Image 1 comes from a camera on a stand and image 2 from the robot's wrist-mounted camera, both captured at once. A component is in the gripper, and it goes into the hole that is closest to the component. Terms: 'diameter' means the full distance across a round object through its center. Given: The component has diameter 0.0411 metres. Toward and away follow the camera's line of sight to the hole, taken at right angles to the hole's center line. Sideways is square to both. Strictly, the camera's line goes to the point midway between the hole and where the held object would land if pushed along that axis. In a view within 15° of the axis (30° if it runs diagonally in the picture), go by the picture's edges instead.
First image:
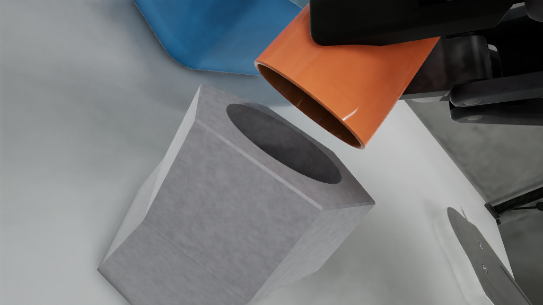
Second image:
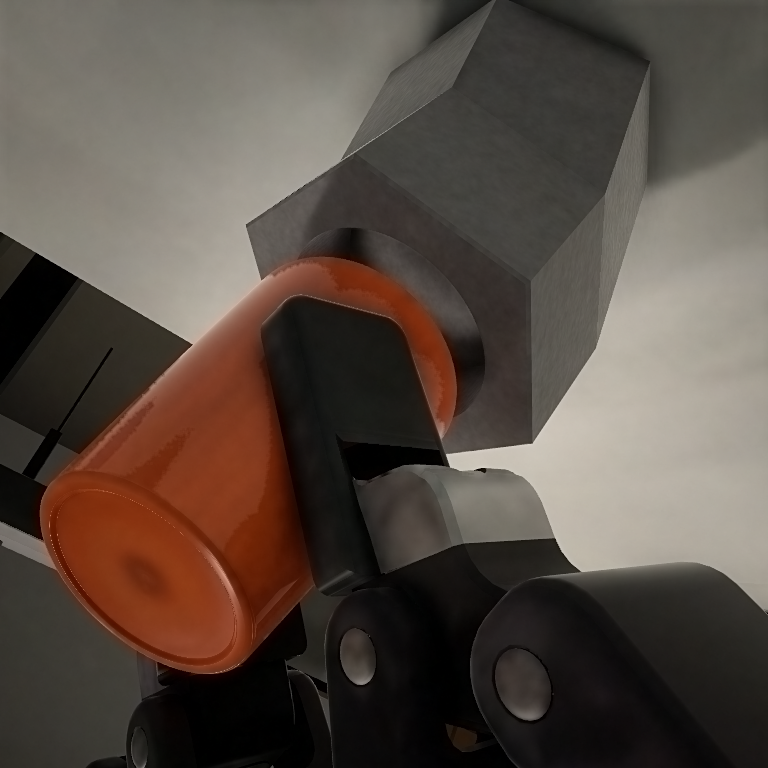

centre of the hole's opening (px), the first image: (285, 140)
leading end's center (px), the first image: (307, 107)
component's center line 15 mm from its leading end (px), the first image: (339, 67)
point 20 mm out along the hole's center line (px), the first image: (322, 84)
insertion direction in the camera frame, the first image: [-0.52, 0.80, 0.31]
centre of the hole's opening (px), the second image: (382, 332)
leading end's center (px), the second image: (344, 369)
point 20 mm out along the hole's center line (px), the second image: (316, 397)
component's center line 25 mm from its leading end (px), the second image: (267, 449)
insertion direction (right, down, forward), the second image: [0.55, -0.58, 0.60]
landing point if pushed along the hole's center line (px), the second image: (382, 331)
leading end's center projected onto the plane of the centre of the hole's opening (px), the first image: (285, 140)

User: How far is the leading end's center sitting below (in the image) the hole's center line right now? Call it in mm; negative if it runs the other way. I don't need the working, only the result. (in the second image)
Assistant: 0.0

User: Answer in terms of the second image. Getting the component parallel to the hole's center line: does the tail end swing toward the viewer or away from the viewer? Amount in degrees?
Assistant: 14° away

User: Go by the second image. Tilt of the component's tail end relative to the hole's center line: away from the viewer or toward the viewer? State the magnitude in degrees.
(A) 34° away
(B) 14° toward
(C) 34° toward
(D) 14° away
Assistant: B

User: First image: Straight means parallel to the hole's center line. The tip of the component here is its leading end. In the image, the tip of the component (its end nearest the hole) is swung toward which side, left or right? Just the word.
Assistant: left

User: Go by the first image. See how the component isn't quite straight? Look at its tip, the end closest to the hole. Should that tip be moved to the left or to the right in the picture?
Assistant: Right
